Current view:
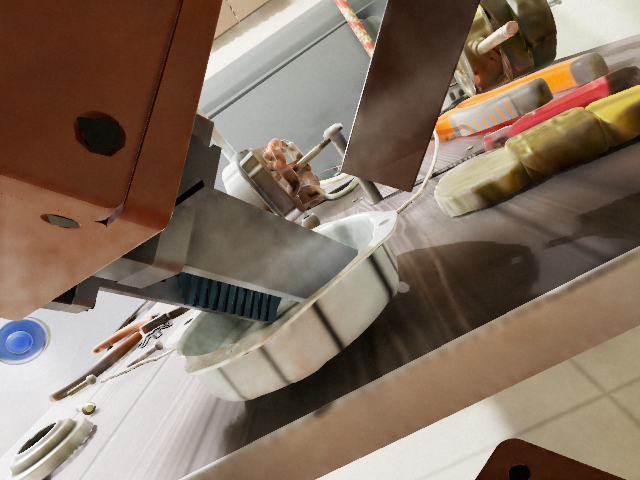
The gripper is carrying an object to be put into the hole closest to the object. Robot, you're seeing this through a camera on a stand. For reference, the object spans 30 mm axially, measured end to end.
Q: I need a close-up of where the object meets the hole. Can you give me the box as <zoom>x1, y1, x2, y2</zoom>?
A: <zoom>300, 120, 440, 260</zoom>
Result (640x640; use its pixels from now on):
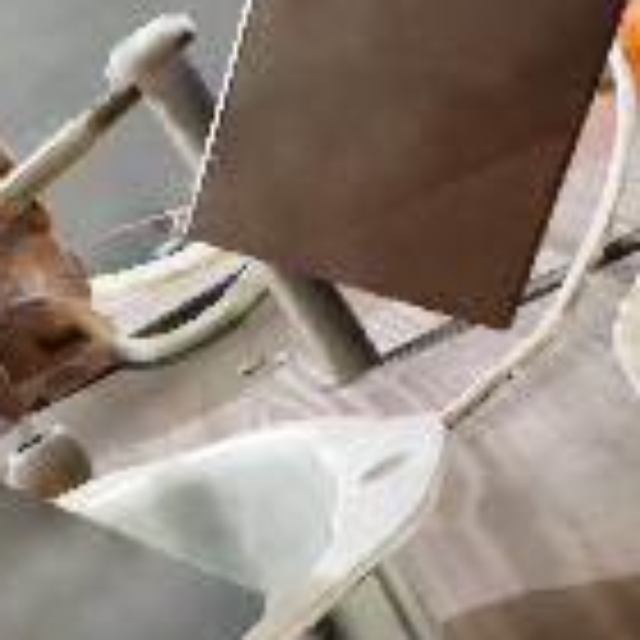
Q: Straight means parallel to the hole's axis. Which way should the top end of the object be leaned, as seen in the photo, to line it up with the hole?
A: Right
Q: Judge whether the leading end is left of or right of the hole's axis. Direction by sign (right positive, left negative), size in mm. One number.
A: 1.9
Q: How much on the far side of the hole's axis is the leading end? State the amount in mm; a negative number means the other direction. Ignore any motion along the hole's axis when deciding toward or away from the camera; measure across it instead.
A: 2.4
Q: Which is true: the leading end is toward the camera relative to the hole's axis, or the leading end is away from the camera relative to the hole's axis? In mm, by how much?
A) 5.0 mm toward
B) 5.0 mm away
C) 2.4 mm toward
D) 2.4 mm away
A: D
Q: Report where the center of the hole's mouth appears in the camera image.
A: [386, 468]
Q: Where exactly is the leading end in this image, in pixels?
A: [360, 373]
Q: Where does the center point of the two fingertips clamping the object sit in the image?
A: [355, 244]
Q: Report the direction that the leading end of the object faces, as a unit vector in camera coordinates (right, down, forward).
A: [0.56, 0.80, 0.19]
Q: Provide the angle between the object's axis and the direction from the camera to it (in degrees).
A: 79
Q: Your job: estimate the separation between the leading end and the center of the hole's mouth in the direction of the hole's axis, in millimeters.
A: 6.8
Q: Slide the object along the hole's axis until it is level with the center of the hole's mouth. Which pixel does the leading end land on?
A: [404, 448]
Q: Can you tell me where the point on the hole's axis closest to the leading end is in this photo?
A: [342, 391]
